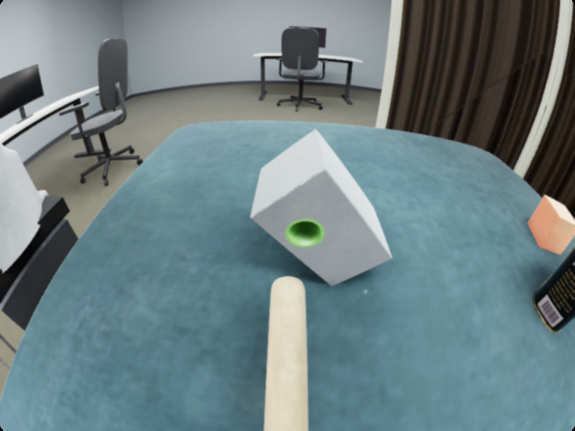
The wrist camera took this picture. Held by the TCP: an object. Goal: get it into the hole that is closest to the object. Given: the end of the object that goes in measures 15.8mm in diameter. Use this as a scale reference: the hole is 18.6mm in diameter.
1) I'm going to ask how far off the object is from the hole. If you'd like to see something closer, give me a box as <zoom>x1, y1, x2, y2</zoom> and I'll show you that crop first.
<zoom>160, 160, 390, 390</zoom>
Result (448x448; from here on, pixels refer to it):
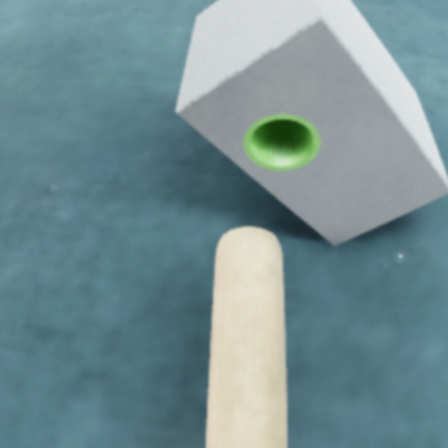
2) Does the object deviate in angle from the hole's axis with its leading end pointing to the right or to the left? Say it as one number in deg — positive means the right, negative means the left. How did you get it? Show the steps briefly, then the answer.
Leading end at [249, 239]
30 mm back along its center line: [246, 355]
If it were straight, that would be at [246, 356]
The difference has a component of 0.3 px to the right
At about 4.94 px/mm, that's 0.3 / 4.94 = 0.1 mm
Its tail end leans asin(0.1 / 30) = 0° that way
So: 0
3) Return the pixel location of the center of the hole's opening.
[282, 144]
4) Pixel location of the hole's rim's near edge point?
[282, 119]
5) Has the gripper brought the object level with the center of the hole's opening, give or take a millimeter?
no
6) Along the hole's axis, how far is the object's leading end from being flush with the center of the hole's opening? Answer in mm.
31.5 mm
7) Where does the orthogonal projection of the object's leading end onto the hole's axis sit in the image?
[285, 235]
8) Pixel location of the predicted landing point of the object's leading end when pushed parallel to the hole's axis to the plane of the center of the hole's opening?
[251, 147]
